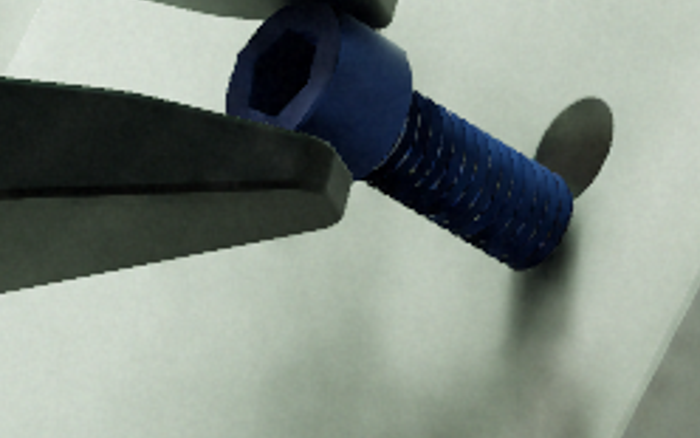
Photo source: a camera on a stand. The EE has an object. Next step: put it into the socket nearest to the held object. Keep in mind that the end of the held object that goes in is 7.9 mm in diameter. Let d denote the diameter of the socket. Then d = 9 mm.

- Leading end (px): [539, 224]
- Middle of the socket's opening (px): [571, 151]
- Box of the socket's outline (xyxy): [530, 97, 611, 205]
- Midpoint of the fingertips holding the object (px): [370, 77]
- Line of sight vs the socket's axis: 56 degrees
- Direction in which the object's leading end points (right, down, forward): [0.70, 0.40, 0.60]
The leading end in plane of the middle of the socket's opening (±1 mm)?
Yes
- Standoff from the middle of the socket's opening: 1 mm
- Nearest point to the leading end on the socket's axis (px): [562, 146]
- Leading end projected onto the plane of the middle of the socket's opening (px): [548, 229]
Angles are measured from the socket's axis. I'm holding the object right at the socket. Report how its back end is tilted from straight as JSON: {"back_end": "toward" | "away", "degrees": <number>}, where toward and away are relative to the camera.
{"back_end": "toward", "degrees": 4}
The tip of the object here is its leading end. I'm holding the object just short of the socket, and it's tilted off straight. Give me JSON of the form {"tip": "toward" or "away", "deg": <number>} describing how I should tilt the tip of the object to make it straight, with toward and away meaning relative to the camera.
{"tip": "toward", "deg": 4}
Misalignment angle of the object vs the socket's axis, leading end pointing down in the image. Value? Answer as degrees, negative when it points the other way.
1
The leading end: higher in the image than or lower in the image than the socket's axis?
Lower
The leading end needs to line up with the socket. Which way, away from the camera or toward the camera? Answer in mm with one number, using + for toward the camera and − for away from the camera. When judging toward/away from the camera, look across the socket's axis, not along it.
-2
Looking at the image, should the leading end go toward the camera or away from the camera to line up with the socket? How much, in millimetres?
Away, 2 mm
